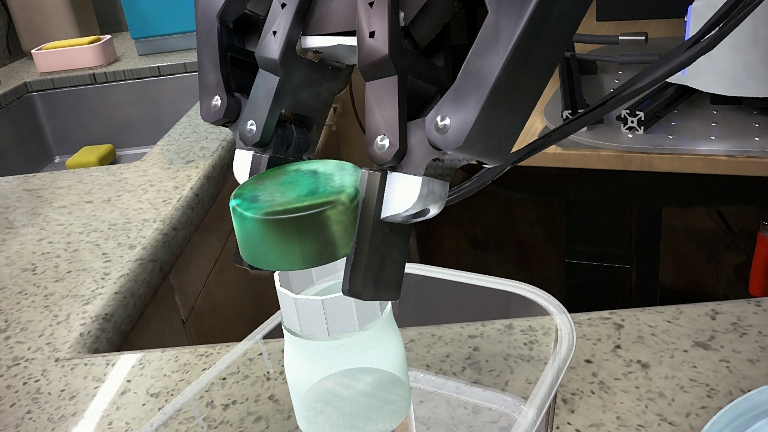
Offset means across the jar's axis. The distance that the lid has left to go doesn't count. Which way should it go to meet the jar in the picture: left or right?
Right

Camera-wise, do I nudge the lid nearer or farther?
farther

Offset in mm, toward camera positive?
7 mm
